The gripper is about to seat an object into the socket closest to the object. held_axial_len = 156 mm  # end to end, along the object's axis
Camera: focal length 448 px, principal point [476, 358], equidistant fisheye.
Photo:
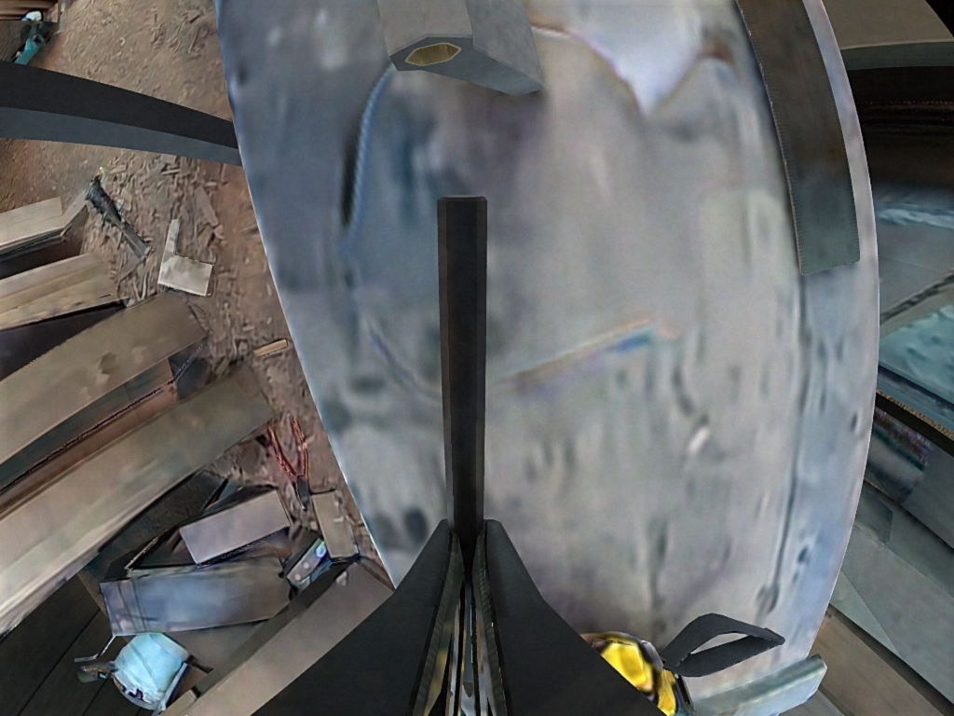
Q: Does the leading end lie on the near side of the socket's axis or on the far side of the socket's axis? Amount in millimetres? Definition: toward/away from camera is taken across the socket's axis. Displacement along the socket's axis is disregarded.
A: near side, 5.0 mm
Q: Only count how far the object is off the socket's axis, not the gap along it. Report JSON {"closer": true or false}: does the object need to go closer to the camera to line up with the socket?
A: {"closer": false}
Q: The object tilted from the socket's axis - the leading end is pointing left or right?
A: right
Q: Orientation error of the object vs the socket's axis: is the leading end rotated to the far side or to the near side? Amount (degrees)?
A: near side, 8°
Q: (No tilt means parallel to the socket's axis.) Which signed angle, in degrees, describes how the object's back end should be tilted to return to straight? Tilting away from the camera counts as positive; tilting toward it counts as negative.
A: -8°
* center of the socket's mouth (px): [433, 54]
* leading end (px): [462, 195]
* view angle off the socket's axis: 67°
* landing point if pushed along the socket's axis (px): [429, 43]
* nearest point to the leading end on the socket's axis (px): [463, 198]
